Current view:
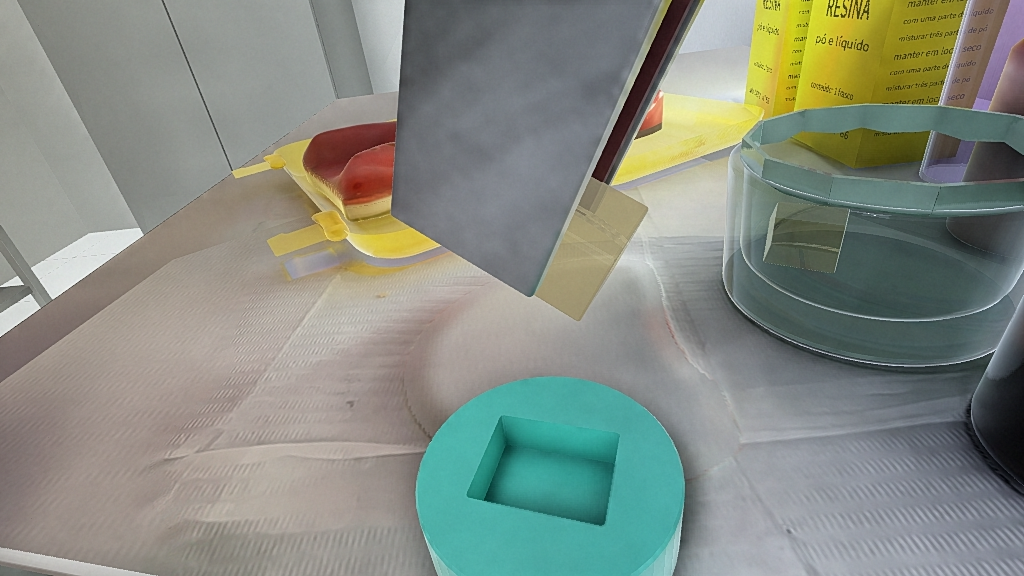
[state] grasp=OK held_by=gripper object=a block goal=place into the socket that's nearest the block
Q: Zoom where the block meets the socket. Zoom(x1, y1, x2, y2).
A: zoom(270, 136, 710, 576)
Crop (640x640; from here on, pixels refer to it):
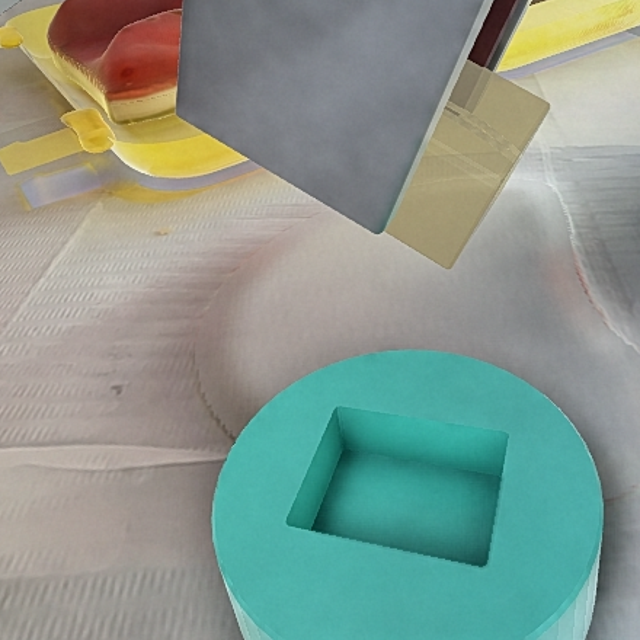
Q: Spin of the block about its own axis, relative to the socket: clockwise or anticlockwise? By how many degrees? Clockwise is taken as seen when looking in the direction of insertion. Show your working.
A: Across its lower end, its midline runs from (325, 140) to (477, 229)
Matched to the socket, that would run from (318, 148) to (481, 219)
So it's rolled about 11° clockwise
Answer: 11° clockwise
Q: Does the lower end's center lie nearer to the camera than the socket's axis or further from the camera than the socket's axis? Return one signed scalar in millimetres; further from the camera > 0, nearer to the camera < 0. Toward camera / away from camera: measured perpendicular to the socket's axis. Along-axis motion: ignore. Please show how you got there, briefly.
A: Lower end at (399, 184), socket at (401, 476)
Gap along the axis ≈ 30.5 mm
Pushed straight in, it lands at (416, 378)
Its miss has a component of 96.3 px further from the camera
Scale that way ≈ 5.93 px/mm
Offset = 96.3 / 5.93 = 16.2 mm
Answer: 16.2
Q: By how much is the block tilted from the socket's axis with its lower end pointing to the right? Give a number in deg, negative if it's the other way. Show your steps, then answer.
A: Lower end at (399, 184)
10 mm back along its center line: (428, 119)
If it were straight, that would be at (392, 103)
The difference has a component of 33.3 px to the right
At about 9.33 px/mm, that's 33.3 / 9.33 = 3.6 mm
Its top leans asin(3.6 / 10) = 21° that way, so its lower end points to the left
Answer: -21
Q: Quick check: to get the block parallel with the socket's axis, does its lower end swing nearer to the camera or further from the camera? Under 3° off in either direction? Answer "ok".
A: Nearer
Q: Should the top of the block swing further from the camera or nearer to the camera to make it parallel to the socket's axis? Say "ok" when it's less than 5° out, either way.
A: Further
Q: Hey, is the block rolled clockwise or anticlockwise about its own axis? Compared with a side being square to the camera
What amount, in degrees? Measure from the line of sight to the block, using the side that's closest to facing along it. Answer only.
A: 11° clockwise
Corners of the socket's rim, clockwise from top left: (335, 405), (509, 432), (486, 568), (283, 524)
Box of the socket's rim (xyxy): [283, 405, 509, 568]
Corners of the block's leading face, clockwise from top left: (288, 175), (358, 108), (501, 191), (449, 273)
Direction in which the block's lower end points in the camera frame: [-0.26, 0.65, 0.71]
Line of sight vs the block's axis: 49°
